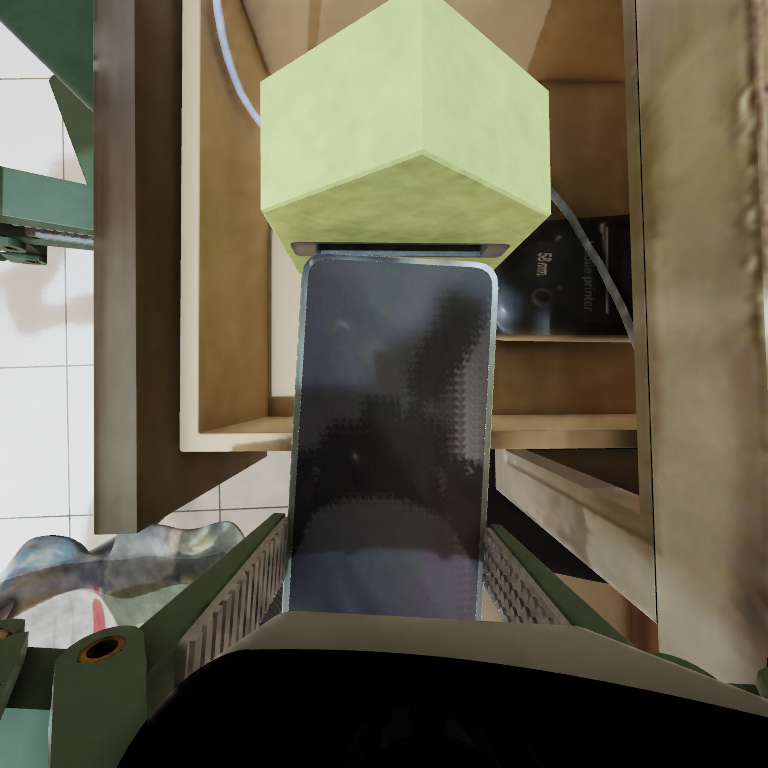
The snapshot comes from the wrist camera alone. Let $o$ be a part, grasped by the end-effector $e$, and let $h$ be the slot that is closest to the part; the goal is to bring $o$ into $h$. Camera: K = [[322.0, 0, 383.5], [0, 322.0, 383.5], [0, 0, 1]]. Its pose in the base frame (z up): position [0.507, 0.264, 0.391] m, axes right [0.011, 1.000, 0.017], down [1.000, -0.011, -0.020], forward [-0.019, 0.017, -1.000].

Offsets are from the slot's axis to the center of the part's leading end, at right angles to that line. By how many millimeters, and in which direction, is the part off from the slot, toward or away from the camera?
19.9 mm toward the camera
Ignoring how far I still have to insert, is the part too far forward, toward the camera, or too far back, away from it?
It's too far forward.
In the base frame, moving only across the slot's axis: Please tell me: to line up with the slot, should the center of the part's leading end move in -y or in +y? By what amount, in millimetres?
+y, 1.1 mm
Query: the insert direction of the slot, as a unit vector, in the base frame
[-1.00, 0.00, 0.00]
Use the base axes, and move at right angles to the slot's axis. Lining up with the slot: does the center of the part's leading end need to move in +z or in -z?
-z
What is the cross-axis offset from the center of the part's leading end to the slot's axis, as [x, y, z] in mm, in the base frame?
[0.0, 1.1, -19.8]
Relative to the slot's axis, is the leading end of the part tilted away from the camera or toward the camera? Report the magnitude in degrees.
toward, 0.1 degrees
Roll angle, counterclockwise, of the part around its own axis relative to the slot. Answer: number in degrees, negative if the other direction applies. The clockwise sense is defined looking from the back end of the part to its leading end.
1.3
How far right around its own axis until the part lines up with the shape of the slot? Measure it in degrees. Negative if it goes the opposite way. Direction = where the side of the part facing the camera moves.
1.3
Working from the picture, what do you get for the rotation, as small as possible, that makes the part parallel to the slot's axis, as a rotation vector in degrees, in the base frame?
[0, 0, 4]
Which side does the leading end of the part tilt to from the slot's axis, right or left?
right
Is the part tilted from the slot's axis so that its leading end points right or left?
right
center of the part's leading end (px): (401, 260)
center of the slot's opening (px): (400, 250)
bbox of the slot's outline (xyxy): [312, 243, 489, 256]
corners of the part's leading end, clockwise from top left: (313, 249), (490, 260), (482, 269), (318, 259)
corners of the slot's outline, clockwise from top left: (312, 243), (489, 245), (480, 256), (316, 255)
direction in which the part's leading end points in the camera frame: [0.05, -1.00, 0.01]
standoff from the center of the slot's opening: 12.8 mm
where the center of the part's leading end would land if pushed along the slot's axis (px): (401, 229)
